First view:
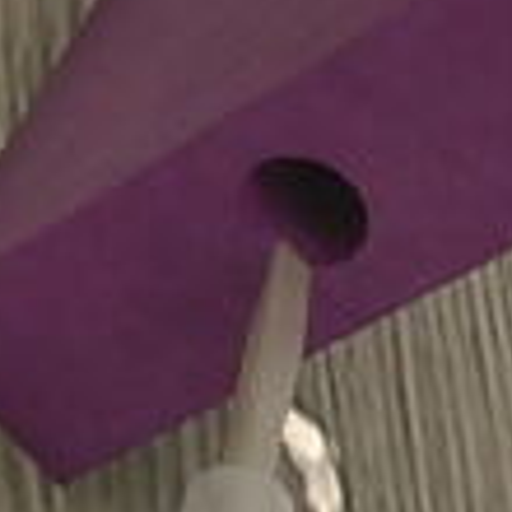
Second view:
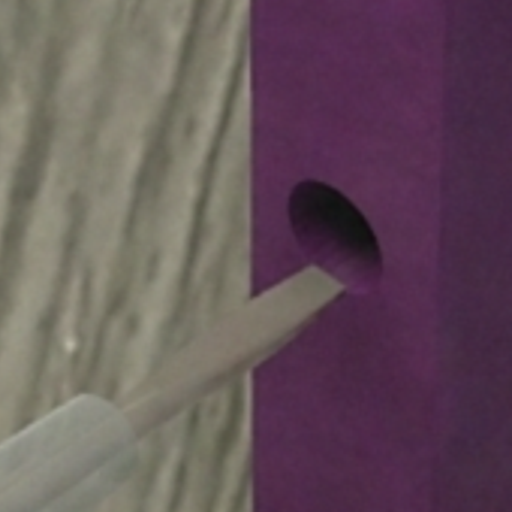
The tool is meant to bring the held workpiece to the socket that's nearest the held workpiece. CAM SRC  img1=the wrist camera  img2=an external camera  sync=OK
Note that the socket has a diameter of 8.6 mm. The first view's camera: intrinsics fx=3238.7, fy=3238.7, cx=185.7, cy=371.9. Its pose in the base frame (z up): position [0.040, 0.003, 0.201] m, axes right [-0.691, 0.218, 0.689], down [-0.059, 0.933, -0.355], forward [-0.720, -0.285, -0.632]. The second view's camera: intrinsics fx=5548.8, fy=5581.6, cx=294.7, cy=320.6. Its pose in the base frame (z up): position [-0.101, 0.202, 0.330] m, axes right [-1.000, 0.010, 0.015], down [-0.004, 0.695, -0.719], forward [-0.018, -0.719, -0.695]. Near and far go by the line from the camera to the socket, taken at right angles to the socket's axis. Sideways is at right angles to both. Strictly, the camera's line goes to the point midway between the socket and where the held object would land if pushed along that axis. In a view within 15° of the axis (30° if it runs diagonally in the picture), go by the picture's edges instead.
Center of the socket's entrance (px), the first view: (303, 212)
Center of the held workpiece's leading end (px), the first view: (294, 257)
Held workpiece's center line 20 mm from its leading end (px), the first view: (248, 466)
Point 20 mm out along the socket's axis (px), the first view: (199, 415)
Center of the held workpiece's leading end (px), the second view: (329, 278)
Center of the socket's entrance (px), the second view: (335, 237)
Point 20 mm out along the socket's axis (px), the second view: (118, 392)
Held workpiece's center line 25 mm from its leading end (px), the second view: (85, 449)
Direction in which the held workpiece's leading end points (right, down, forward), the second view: [0.61, -0.43, 0.67]
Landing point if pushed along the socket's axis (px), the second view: (351, 262)
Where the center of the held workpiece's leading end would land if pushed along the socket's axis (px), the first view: (304, 236)
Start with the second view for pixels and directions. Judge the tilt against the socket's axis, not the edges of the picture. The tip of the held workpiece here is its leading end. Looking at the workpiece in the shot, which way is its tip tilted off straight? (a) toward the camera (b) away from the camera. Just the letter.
b
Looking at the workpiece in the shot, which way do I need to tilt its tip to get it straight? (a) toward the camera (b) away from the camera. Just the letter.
a
